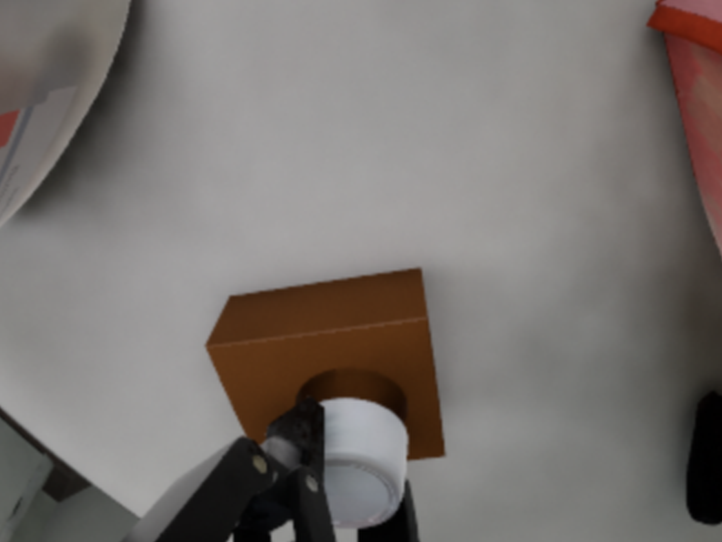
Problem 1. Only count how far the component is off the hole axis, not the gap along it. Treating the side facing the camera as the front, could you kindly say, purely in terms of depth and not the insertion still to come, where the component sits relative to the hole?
In front of it
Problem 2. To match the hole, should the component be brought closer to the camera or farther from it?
Farther
